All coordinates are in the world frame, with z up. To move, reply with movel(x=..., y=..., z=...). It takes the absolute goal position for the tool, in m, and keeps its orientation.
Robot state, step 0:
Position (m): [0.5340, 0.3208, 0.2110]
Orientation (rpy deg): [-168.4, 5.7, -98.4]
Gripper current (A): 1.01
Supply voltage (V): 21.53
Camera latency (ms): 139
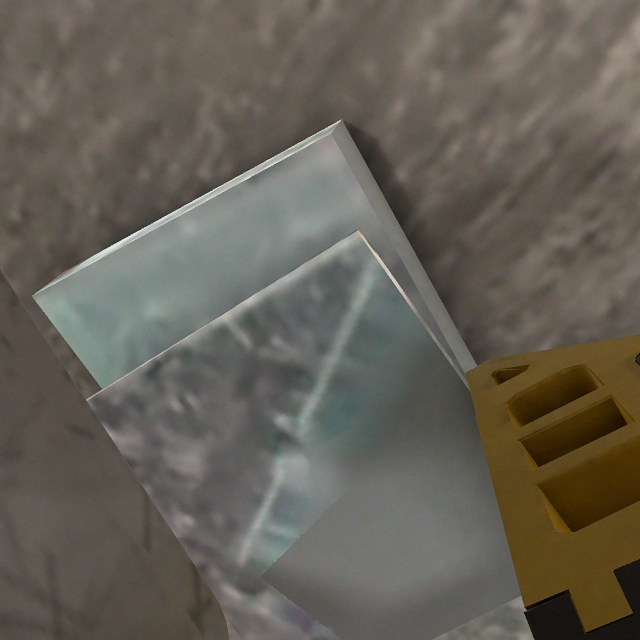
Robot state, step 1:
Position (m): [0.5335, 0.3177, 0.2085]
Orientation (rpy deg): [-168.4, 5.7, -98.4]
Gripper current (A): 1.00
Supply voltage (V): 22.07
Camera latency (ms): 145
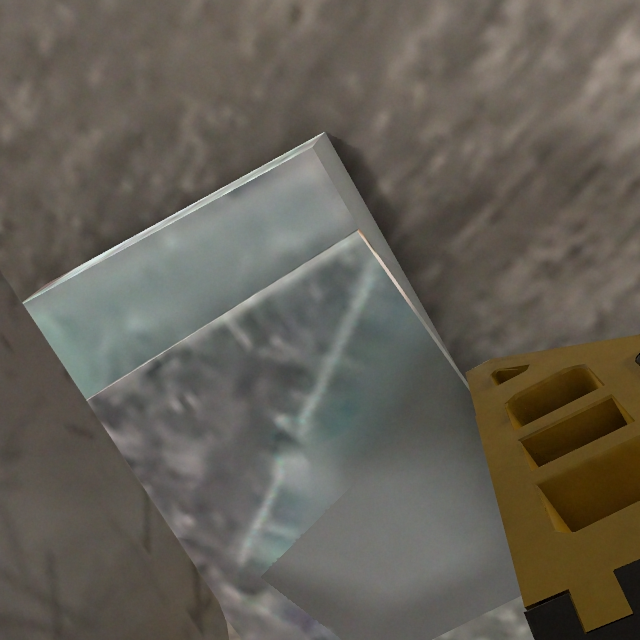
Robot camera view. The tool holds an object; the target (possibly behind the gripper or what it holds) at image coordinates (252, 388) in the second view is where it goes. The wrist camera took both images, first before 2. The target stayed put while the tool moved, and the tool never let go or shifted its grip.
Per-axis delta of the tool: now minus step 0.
[-0.0005, -0.0031, -0.0025]
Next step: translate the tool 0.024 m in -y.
movel(x=0.5335, y=0.2937, z=0.2085)
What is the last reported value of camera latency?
145 ms
